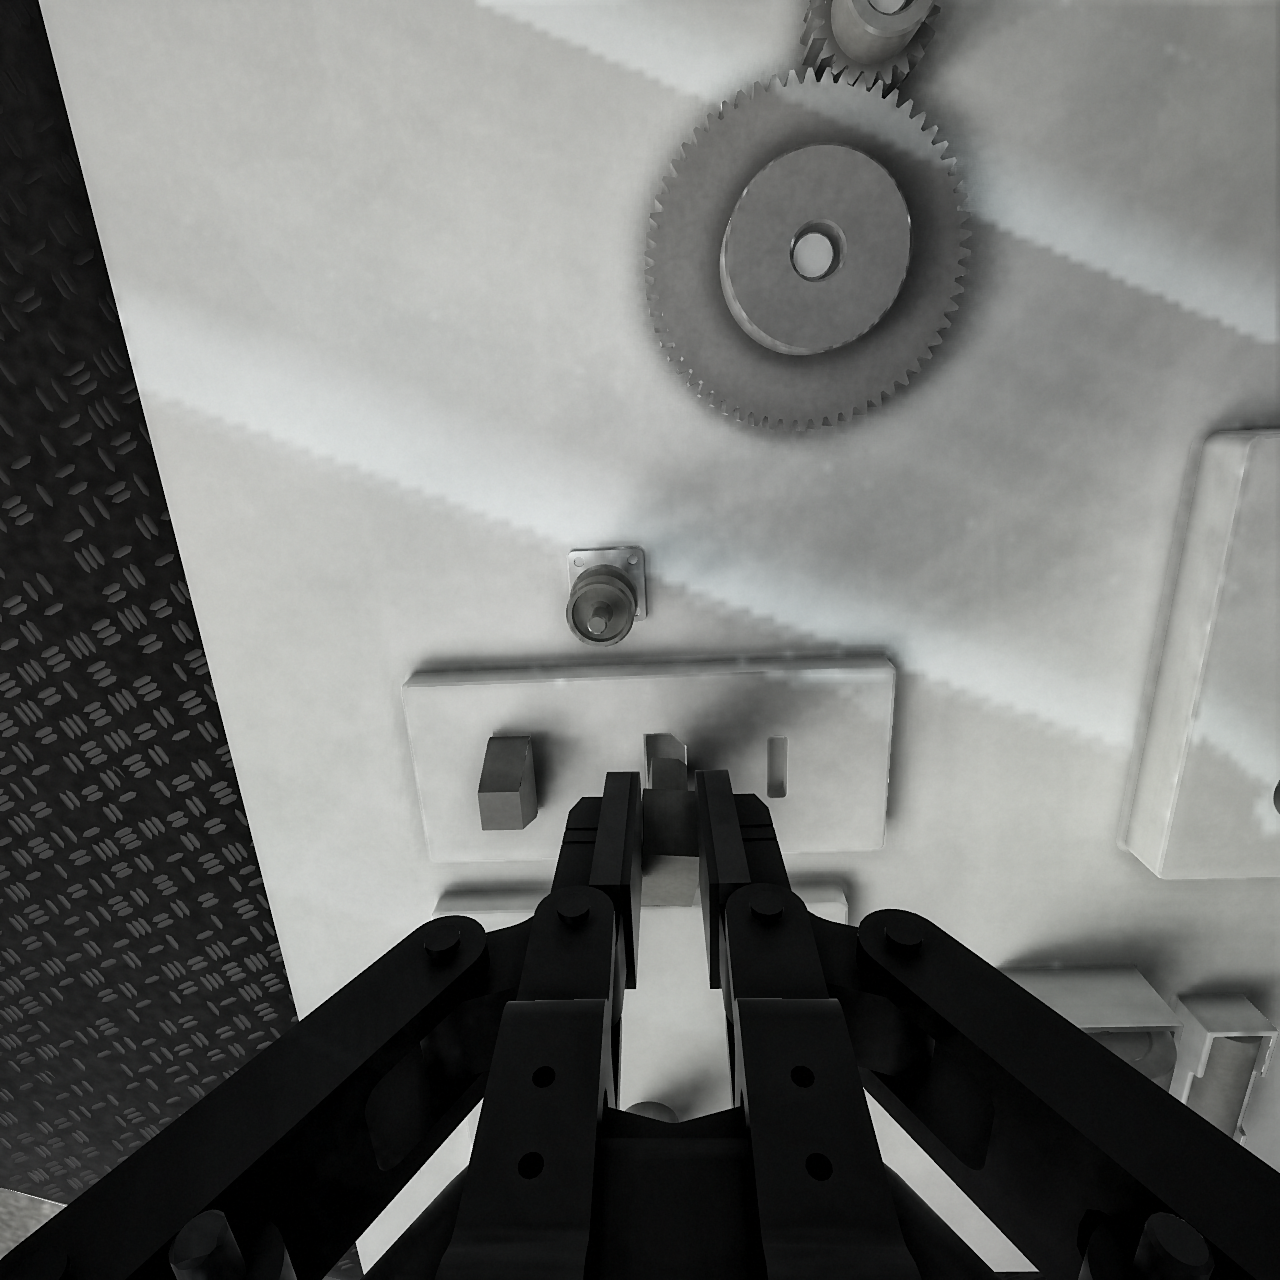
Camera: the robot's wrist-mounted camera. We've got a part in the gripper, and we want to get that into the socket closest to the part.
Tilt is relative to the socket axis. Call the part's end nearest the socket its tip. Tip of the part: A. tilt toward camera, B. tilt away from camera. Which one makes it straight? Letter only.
B
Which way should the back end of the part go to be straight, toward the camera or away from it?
Toward the camera, by 25°.
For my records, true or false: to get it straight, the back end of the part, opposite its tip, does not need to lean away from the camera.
True
